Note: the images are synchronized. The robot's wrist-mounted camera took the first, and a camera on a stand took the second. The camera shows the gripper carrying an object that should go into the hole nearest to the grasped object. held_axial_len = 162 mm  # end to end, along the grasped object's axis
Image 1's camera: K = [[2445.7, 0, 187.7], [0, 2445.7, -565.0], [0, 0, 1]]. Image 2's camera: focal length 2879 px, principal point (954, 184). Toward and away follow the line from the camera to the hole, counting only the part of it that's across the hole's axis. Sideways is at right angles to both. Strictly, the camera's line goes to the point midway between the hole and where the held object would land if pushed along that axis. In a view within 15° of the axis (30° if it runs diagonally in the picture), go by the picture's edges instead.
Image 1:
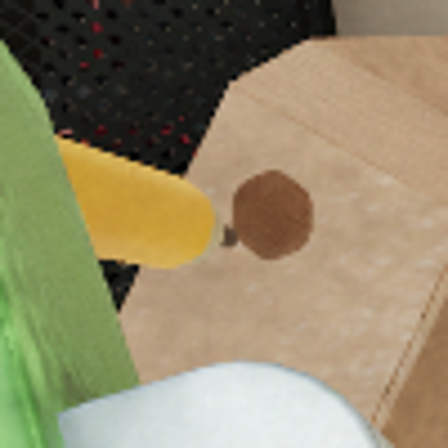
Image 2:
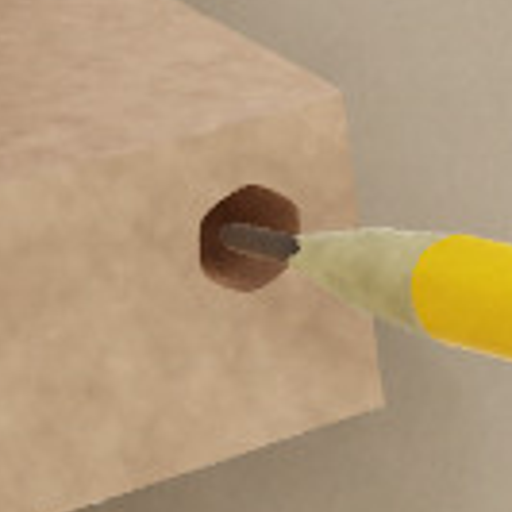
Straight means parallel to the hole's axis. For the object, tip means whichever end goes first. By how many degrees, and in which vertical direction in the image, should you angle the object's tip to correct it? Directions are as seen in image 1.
12° up

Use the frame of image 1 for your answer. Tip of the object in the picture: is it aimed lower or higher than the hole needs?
lower

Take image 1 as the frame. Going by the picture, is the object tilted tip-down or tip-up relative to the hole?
tip-down

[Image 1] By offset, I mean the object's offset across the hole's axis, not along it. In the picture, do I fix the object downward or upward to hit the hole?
Fix it upward in the picture.

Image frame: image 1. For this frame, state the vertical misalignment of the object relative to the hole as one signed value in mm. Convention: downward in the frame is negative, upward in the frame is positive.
-1.7 mm

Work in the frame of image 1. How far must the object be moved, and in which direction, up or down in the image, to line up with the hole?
1.7 mm up

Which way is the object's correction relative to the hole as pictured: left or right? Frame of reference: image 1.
Right
